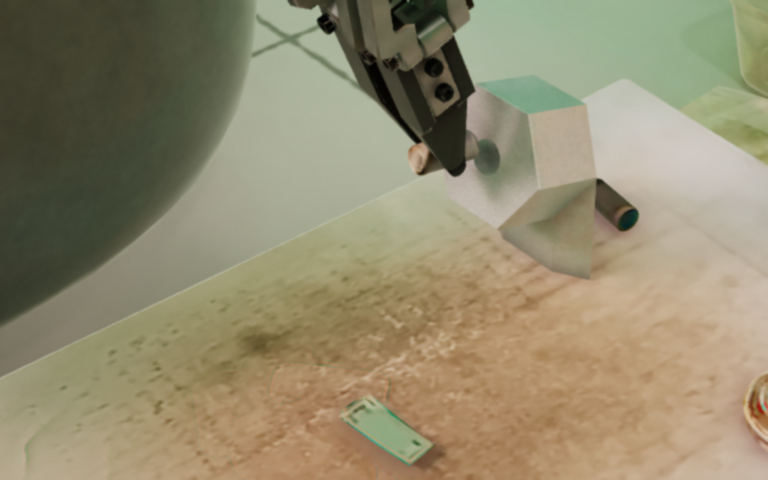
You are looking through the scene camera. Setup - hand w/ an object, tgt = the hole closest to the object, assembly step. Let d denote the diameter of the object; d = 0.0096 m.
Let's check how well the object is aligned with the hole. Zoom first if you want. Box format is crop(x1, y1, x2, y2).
crop(380, 70, 520, 210)
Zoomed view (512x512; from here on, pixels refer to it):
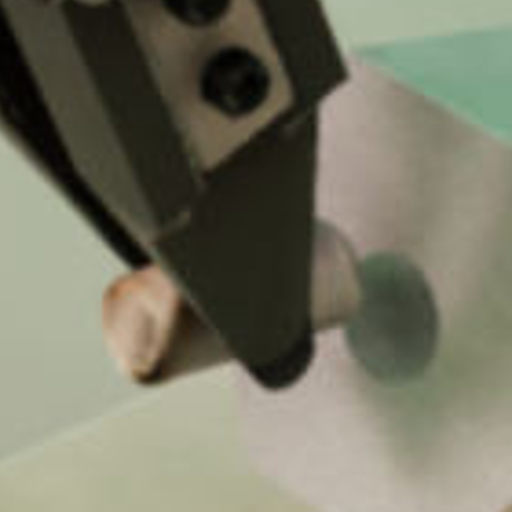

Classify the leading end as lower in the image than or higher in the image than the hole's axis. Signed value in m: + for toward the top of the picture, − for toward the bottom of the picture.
+0.005

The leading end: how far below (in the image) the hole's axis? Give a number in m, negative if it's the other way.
-0.005

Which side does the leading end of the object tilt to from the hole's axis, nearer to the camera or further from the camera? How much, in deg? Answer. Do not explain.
10 degrees nearer

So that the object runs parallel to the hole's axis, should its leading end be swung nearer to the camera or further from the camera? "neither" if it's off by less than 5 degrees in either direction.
Further

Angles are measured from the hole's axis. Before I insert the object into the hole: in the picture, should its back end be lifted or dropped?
Lifted

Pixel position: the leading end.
[328, 271]

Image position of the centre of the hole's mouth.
[389, 318]

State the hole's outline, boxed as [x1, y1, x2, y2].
[341, 252, 439, 385]

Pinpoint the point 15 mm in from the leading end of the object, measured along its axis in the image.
[187, 315]

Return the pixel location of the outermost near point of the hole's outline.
[438, 310]

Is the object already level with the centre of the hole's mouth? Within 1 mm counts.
No

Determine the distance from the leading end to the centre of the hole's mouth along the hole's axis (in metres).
0.006

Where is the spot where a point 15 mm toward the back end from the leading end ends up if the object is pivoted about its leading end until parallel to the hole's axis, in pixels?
[203, 293]

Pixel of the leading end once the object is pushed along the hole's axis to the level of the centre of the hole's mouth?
[381, 261]
